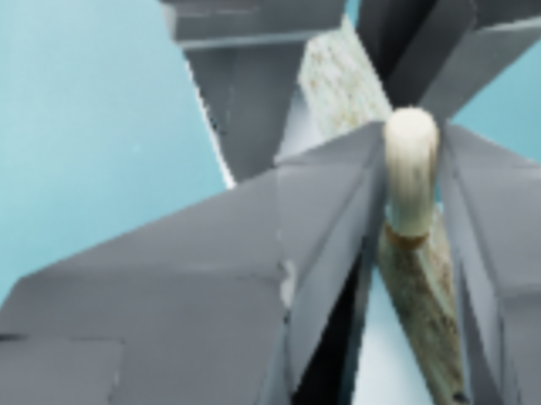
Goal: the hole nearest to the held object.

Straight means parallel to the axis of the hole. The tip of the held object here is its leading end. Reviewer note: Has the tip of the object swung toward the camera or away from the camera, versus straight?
The tip has swung 7° away from the camera.
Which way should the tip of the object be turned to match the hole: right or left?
Left
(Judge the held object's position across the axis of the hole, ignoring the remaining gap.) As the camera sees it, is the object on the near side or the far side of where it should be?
the near side
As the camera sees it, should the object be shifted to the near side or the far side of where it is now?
the far side
